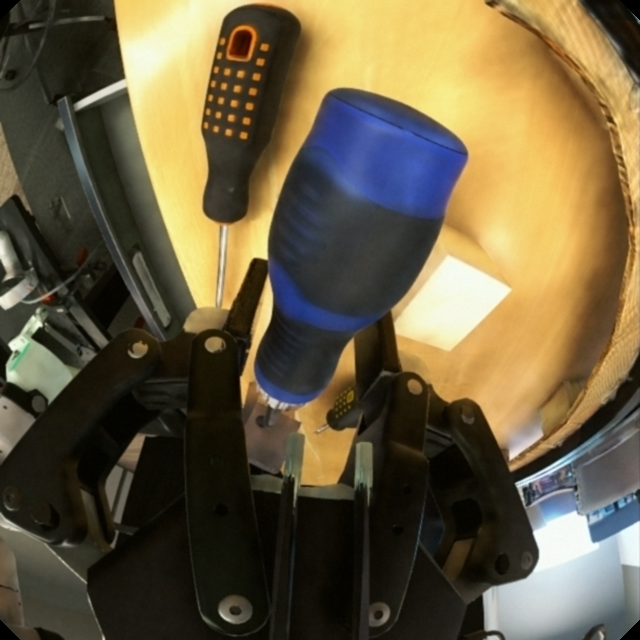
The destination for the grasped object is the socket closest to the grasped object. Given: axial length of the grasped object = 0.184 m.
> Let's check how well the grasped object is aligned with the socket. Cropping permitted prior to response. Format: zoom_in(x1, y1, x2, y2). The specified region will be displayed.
zoom_in(220, 360, 320, 460)
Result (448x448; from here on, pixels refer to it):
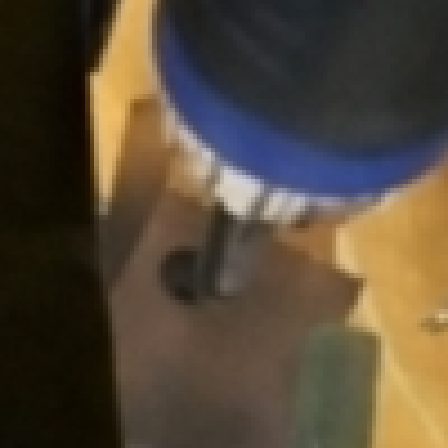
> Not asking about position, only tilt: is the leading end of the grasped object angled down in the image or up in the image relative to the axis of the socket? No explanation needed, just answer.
Down
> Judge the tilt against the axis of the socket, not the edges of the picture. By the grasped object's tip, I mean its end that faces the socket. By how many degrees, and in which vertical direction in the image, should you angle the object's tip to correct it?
7° up
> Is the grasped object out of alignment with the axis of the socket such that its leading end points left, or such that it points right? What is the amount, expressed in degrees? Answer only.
Left, 3°
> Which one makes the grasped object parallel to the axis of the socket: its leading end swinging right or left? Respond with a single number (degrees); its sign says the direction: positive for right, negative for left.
3
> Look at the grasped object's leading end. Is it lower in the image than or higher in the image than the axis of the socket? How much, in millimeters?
Lower, 3 mm
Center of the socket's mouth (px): (187, 275)
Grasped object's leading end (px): (222, 276)
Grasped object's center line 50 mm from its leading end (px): (282, 141)
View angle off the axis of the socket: 12°
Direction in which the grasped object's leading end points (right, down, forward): [-0.28, 0.60, 0.75]
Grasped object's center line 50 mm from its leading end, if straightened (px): (259, 190)
